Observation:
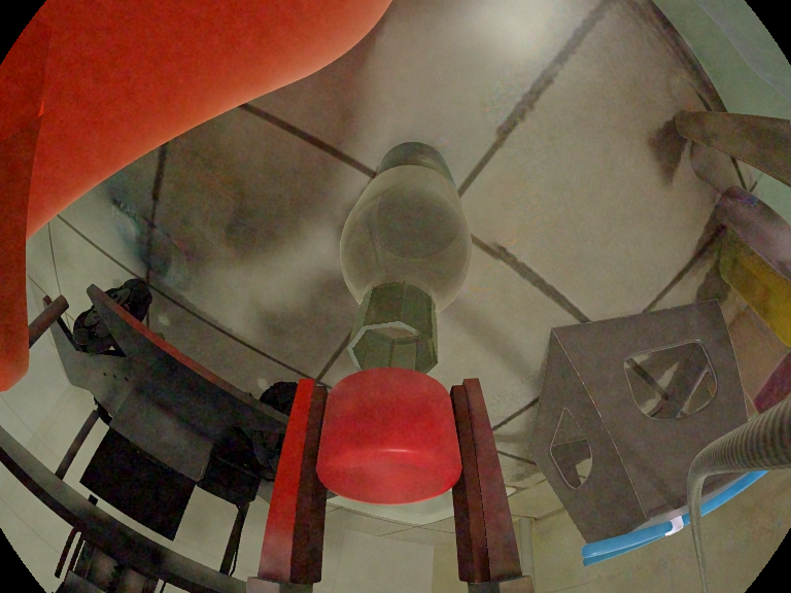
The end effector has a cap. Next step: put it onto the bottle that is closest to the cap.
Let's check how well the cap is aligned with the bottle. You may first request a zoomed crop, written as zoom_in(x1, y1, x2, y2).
zoom_in(270, 270, 510, 510)
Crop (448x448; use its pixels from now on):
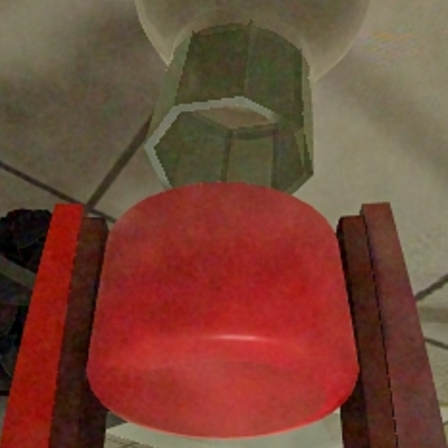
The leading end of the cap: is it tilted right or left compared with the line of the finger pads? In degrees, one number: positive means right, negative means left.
0
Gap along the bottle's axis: 14.6 mm
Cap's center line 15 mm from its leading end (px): [222, 345]
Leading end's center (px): [222, 250]
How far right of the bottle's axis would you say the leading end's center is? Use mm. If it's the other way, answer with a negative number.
0.6
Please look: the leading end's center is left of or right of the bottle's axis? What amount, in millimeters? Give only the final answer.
0.6 mm right
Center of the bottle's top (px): [228, 161]
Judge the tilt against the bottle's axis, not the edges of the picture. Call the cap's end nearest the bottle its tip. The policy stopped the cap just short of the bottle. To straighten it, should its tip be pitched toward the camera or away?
Its tip should be pitched toward the camera.
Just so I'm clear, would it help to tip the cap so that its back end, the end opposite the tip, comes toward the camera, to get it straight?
No
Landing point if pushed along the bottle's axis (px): [231, 174]
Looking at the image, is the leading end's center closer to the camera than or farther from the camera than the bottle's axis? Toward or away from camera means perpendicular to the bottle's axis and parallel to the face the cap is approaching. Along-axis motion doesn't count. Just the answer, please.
Farther
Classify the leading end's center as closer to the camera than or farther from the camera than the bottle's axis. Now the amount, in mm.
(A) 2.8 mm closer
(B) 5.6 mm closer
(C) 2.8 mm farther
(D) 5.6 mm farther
C
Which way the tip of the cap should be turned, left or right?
It should be turned to the right.
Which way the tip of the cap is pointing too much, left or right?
It points too much to the left.
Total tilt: 6°
